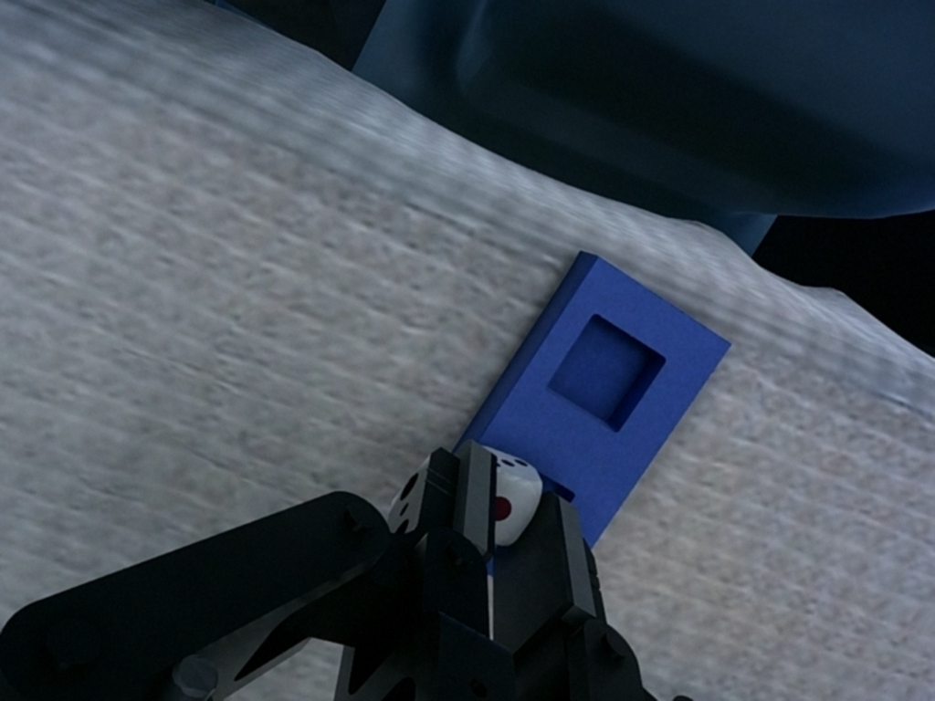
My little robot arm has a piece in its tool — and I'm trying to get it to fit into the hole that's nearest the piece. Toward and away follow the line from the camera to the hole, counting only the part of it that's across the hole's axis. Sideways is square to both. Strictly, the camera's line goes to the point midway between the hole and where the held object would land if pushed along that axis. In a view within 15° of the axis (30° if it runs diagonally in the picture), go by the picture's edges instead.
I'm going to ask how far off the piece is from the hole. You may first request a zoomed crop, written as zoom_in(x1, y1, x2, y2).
zoom_in(360, 280, 710, 630)
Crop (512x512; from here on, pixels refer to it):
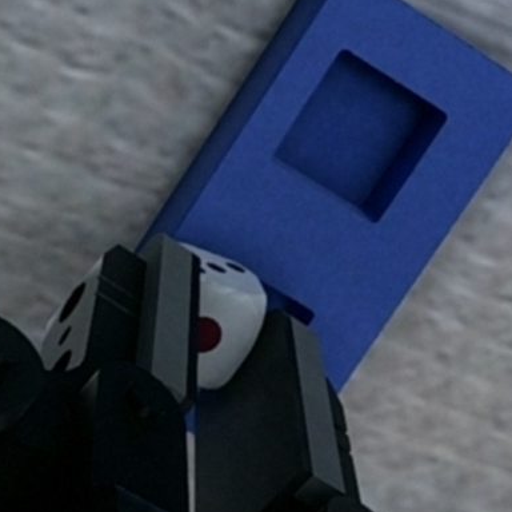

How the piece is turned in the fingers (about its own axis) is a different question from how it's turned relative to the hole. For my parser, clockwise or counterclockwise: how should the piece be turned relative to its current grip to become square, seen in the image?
clockwise

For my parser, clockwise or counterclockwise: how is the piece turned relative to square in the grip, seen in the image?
counterclockwise
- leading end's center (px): (190, 295)
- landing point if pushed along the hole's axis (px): (187, 289)
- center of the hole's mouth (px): (228, 335)
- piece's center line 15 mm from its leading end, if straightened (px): (203, 331)

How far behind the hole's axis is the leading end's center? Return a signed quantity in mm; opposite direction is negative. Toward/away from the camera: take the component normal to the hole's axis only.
-10

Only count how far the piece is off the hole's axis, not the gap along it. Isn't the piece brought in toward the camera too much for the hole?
Yes

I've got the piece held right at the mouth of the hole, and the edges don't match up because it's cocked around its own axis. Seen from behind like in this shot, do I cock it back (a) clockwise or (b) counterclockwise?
a
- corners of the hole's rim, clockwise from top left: (209, 249), (317, 313), (246, 418), (138, 358)
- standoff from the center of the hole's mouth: 3 mm

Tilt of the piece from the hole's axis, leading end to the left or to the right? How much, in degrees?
right, 1°
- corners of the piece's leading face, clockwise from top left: (163, 234), (254, 267), (216, 354), (125, 322)
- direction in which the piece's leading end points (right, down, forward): [-0.09, -0.20, 0.98]
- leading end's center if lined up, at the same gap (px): (230, 342)
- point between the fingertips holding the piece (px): (197, 350)
